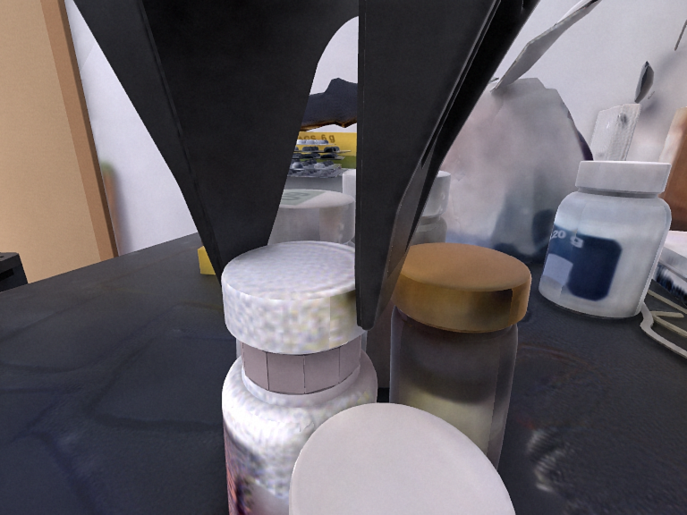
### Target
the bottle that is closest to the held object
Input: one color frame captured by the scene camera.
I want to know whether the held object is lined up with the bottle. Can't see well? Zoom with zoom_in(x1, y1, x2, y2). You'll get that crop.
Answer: zoom_in(210, 180, 490, 460)
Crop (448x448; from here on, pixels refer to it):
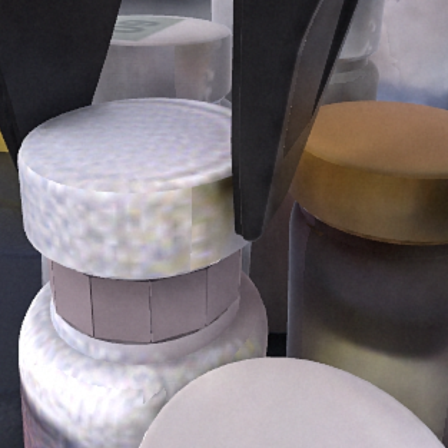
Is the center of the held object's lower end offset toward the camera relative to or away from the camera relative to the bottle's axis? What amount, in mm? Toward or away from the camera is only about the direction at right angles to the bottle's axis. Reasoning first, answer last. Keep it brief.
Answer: Leading end at (147, 214), bottle at (146, 223)
Gap along the axis ≈ 2.7 mm
Pushed straight on, it lands at (147, 229)
Its miss has a component of 6.2 px toward the camera
Scale that way ≈ 3.14 px/mm
Offset = 6.2 / 3.14 = 2.0 mm
Final answer: 2.0 mm toward
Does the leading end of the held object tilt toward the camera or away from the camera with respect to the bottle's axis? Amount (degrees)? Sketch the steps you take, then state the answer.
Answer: If it were straight, the held object would be seen about 62° from end-on
It's seen about 61° from end-on
Its rear end leans 62 - 61 = 1° toward the camera, so its leading end points away from the camera
Final answer: 1 degree away
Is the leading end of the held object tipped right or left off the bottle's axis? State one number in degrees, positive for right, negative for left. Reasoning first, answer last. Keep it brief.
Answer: Leading end at (147, 214)
10 mm back along its center line: (145, 155)
If it were straight, that would be at (145, 155)
The difference has a component of 0.6 px left
At about 6.7 px/mm, that's 0.6 / 6.7 = 0.1 mm
Its rear end leans asin(0.1 / 10) = 1° that way, so its leading end points right
Final answer: +1
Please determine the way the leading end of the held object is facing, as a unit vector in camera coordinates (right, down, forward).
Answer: [-0.01, 0.94, 0.34]
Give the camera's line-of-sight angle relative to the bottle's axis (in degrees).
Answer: 61
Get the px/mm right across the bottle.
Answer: 6.2
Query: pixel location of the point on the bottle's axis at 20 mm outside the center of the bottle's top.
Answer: (142, 104)
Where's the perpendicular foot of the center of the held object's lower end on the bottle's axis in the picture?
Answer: (145, 208)
